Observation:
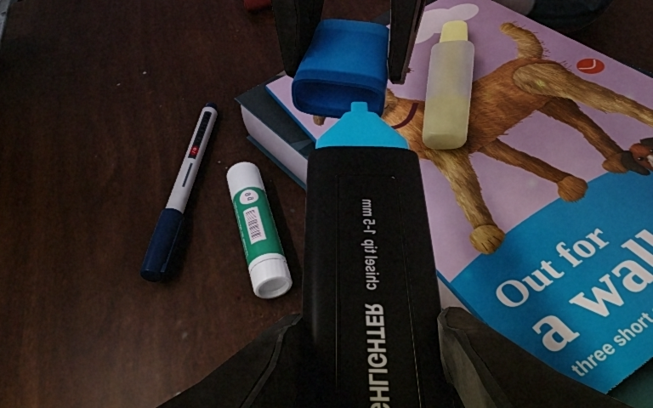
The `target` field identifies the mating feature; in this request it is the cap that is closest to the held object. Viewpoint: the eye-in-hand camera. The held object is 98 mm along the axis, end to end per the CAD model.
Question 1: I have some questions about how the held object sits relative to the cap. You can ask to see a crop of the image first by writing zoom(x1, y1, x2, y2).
zoom(250, 0, 470, 220)
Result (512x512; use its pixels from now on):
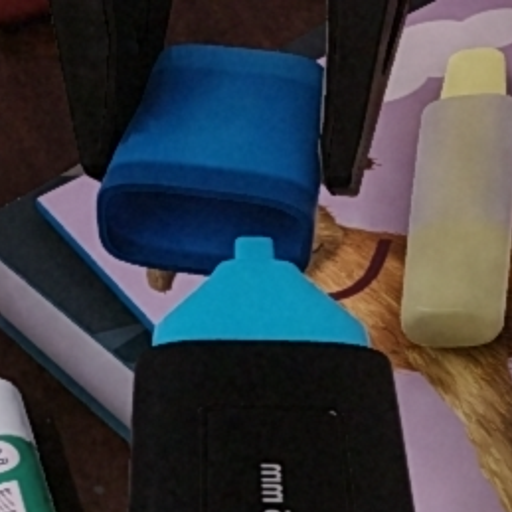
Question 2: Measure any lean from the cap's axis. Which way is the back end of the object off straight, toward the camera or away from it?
Toward the camera, by 5.0°.
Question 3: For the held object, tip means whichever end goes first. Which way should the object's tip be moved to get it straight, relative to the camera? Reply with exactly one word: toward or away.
toward
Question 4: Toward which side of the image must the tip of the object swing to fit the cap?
Right
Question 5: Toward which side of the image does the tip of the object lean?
Left
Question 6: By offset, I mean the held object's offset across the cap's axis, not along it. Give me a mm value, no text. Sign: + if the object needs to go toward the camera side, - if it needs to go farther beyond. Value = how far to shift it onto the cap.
-1.9
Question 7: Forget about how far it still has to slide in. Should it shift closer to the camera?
No
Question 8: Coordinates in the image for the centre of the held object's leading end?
[253, 240]
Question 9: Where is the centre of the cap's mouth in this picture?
[202, 234]
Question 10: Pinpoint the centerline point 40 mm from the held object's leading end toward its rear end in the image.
[267, 493]
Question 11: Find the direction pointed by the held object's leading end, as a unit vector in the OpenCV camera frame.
[0.01, -0.75, 0.66]
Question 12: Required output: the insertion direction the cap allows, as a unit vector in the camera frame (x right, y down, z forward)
[0.19, -0.78, 0.60]
